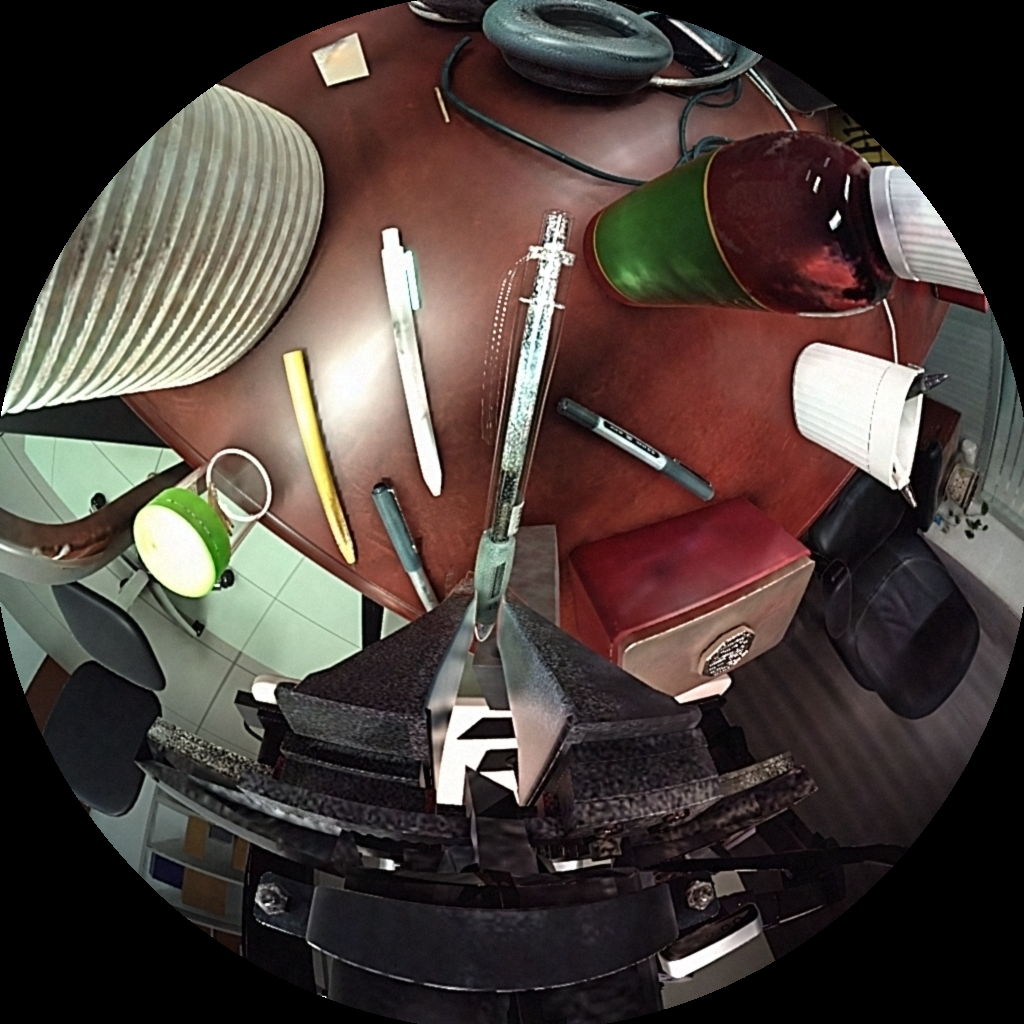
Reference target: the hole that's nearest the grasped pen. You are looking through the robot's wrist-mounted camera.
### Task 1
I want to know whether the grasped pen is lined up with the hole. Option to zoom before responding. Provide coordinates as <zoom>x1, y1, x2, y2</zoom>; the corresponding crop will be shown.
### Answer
<zoom>430, 550, 570, 690</zoom>
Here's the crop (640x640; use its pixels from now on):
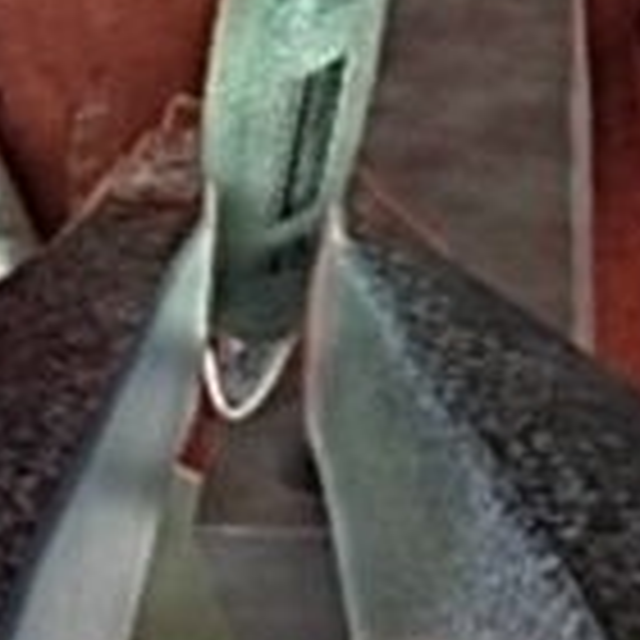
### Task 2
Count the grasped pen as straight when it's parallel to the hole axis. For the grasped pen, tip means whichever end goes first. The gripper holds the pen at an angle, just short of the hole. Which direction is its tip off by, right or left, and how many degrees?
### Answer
Left, 14 degrees
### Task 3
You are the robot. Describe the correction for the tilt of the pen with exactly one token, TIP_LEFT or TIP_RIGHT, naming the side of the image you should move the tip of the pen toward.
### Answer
TIP_RIGHT
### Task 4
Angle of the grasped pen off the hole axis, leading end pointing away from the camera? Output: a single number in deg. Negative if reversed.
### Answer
11
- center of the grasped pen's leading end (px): (232, 404)
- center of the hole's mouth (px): (325, 442)
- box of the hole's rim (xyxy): [260, 392, 391, 495]
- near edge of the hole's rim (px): (341, 492)
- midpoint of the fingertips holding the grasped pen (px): (264, 186)
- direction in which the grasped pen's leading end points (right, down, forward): [-0.16, 0.78, 0.60]
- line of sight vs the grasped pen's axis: 32°
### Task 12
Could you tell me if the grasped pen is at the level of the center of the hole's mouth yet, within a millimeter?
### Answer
no
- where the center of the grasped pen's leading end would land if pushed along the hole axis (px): (247, 450)
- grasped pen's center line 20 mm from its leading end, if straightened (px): (186, 250)
